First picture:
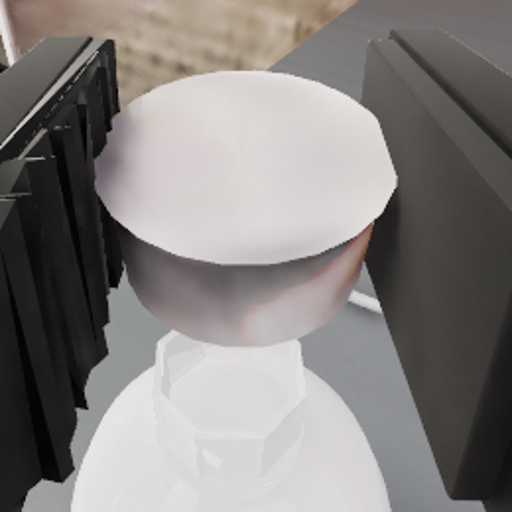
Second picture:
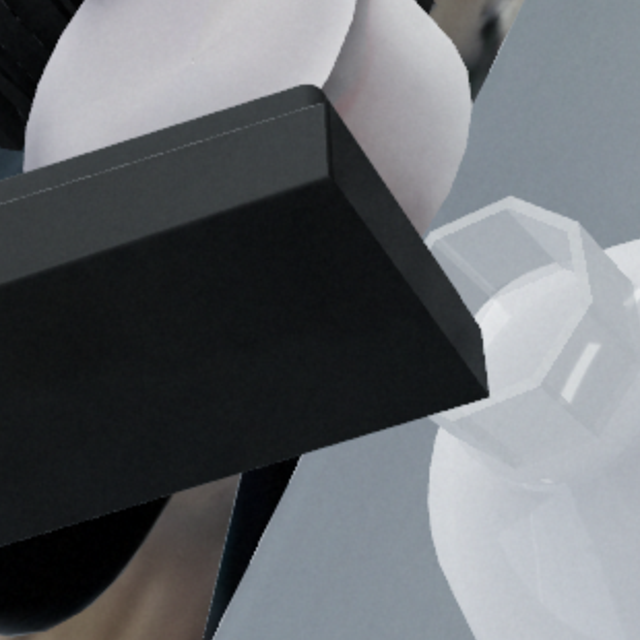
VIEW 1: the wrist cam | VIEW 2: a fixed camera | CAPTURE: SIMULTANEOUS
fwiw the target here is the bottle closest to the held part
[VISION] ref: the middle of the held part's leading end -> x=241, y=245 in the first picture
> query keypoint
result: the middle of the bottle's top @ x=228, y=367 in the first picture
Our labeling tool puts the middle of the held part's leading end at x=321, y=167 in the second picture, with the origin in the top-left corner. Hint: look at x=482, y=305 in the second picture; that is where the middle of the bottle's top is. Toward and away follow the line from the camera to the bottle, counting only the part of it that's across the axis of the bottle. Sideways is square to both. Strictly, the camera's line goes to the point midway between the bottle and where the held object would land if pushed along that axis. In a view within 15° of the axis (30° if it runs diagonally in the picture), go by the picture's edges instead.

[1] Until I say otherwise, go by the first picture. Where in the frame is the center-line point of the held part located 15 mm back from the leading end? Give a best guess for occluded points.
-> x=242, y=159
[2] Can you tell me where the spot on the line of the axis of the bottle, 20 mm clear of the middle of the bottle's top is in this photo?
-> x=228, y=287
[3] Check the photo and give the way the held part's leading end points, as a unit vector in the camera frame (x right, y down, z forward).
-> [0.04, 0.73, 0.68]
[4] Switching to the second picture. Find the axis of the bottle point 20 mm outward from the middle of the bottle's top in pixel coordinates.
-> x=371, y=203
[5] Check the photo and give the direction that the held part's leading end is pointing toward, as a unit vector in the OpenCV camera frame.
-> [0.46, 0.36, 0.81]
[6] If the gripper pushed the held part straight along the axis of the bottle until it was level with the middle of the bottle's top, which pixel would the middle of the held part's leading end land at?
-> x=487, y=318
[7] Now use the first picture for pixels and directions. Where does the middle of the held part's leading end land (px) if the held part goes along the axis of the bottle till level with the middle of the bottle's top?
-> x=239, y=365
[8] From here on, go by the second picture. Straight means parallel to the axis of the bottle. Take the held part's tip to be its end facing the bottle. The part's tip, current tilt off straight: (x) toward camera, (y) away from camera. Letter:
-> x
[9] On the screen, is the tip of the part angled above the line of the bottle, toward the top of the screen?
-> Yes
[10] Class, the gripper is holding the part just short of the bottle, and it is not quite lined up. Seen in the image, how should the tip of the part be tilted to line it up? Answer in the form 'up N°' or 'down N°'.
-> down 2°
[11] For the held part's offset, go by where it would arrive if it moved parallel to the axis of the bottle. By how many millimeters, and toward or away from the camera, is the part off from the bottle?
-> 1.7 mm toward the camera.
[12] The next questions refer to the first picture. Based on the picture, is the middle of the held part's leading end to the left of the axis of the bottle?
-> no
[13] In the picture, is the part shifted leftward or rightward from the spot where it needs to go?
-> It's shifted rightward.
